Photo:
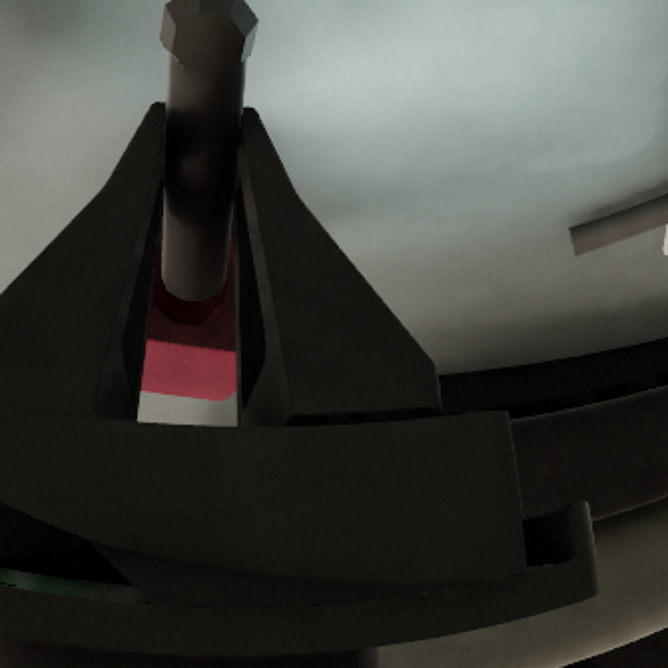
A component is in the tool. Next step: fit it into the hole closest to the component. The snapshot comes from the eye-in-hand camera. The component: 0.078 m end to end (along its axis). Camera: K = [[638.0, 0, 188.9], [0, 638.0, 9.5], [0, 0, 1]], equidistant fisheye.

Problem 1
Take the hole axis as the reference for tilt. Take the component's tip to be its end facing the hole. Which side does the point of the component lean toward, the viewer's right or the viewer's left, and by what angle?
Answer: The viewer's right, 12°
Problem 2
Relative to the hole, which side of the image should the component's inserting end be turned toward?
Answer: Left
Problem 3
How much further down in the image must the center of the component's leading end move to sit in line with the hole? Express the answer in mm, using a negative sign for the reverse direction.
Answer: -0.4
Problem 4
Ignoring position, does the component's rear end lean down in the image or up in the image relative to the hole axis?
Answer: Up
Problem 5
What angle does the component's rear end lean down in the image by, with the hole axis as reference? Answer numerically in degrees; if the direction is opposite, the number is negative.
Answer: -20
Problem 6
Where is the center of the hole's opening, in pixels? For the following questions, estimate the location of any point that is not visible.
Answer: [188, 290]
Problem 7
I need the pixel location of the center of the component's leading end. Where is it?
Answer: [193, 279]
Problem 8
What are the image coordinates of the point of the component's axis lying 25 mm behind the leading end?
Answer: [199, 203]
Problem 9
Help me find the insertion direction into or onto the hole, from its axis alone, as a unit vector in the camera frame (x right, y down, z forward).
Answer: [-0.27, 0.72, 0.64]
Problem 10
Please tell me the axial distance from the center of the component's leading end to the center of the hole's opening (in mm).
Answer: 8.4
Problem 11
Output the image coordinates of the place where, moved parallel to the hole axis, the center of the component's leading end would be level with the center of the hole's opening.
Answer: [184, 291]
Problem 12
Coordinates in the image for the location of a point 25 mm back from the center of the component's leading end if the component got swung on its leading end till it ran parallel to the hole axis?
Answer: [225, 234]
